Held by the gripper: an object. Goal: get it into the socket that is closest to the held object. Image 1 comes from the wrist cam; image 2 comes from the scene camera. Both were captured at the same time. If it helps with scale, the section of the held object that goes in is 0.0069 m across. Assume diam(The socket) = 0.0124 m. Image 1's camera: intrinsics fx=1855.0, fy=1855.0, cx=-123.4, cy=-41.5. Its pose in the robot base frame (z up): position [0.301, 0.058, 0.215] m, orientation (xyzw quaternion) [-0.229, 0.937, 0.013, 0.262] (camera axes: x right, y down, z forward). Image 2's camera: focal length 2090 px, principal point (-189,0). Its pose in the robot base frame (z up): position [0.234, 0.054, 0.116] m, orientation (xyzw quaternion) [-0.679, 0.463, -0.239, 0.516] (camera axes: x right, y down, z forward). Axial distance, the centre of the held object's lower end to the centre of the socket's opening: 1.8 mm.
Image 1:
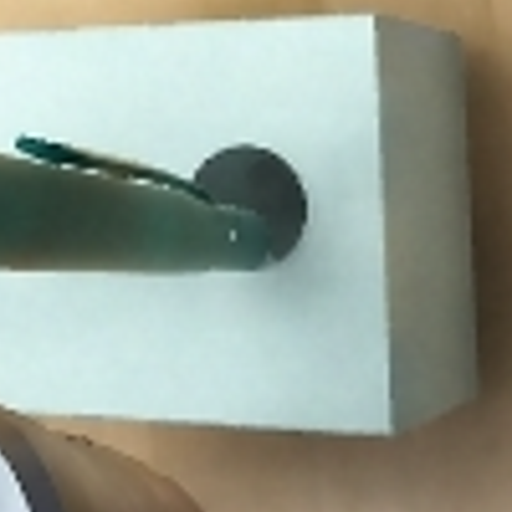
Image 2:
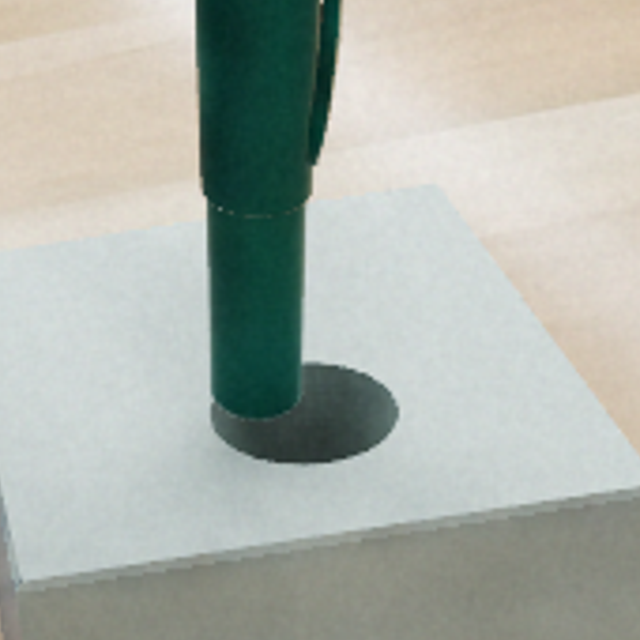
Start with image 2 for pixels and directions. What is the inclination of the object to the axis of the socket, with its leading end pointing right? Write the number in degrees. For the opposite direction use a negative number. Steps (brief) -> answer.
Leading end at (255,397)
20 mm back along its center line: (257,133)
If it were straight, that would be at (231,127)
The difference has a component of 25.9 px right
At about 16.17 px/mm, that's 25.9 / 16.17 = 1.6 mm
Its rear end leans asin(1.6 / 20) = 5° that way, so its leading end points left
=> -5
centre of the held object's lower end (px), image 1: (242,240)
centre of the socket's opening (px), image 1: (245,207)
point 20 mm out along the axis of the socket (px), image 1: (172,212)
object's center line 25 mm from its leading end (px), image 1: (164,230)
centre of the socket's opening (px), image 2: (303,411)
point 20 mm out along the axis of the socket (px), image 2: (281,143)
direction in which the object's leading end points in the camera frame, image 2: [0.08, 0.91, 0.41]
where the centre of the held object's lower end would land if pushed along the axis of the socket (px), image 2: (257,420)
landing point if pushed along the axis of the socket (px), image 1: (248,239)
